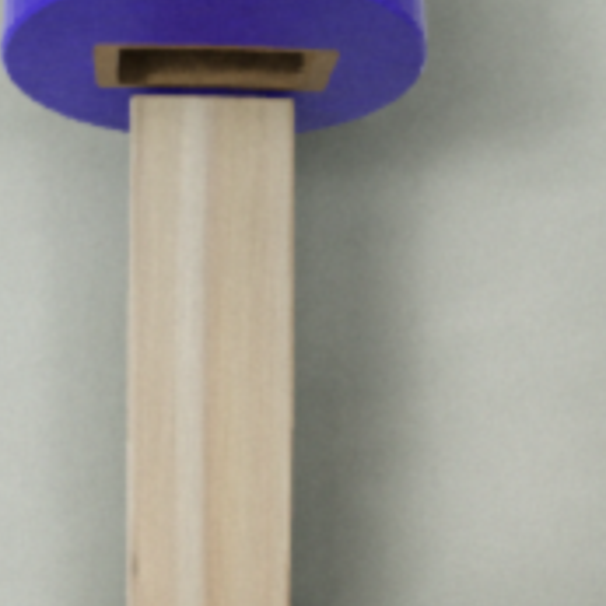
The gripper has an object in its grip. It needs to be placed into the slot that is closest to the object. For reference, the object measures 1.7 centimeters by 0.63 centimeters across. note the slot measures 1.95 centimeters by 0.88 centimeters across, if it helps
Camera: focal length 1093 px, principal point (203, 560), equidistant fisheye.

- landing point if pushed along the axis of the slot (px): (212, 98)
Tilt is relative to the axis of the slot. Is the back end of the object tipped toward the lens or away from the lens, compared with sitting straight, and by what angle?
Away from the lens, 5.6°
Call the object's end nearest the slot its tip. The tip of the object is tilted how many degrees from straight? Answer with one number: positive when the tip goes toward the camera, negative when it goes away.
+5.6°
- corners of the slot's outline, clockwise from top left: (114, 48), (317, 53), (304, 88), (117, 83)
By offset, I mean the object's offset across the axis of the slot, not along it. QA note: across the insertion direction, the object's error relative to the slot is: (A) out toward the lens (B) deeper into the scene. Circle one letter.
B
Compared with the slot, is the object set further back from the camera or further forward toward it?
Further back
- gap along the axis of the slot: 0.5 mm
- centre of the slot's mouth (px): (214, 67)
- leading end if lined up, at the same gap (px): (214, 72)
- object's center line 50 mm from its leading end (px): (208, 568)
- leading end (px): (212, 102)
